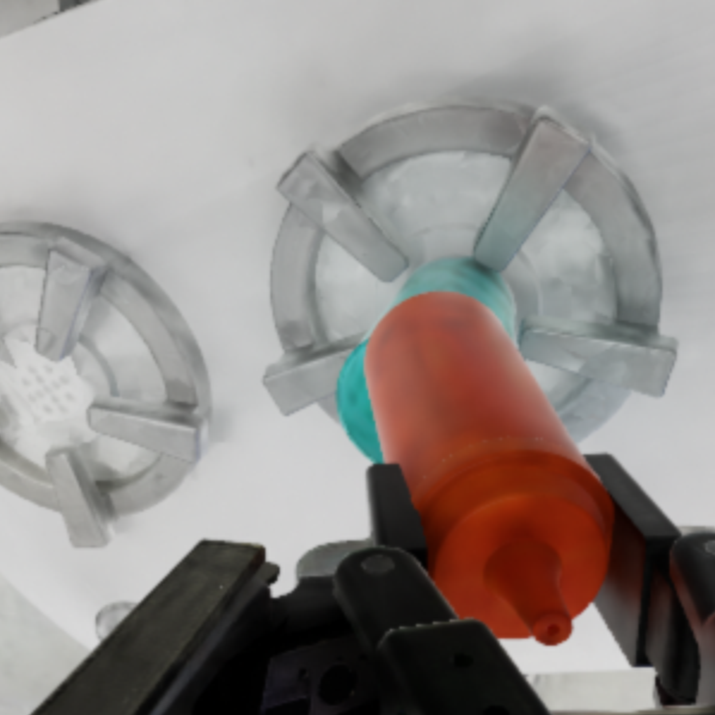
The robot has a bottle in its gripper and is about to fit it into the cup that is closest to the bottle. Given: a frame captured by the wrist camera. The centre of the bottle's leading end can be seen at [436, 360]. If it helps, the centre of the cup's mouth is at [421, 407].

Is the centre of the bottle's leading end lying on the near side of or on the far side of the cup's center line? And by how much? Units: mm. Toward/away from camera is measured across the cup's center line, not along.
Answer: Near side, 24 mm

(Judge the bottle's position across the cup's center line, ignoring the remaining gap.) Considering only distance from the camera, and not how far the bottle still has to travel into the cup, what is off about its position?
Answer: It is too close to the camera

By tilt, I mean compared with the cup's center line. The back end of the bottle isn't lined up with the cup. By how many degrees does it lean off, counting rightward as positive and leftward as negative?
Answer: +14°

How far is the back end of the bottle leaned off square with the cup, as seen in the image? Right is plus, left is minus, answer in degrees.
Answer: 14°

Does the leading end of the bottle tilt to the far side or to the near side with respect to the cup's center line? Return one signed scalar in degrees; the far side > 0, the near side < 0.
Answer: 13

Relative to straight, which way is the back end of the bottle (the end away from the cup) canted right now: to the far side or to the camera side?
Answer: Camera side

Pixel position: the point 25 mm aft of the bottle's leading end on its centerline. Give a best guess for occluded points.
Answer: [452, 397]

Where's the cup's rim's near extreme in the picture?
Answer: [447, 335]

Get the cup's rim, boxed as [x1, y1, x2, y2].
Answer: [340, 331, 505, 477]

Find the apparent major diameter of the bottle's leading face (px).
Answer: 147 px

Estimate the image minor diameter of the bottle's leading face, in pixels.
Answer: 135 px

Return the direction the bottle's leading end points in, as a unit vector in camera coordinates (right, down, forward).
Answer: [-0.03, -0.42, 0.91]

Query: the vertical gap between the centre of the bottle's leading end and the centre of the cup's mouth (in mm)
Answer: 16 mm

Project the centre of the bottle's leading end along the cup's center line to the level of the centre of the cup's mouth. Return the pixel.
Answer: [446, 333]

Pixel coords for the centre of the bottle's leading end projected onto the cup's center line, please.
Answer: [410, 436]
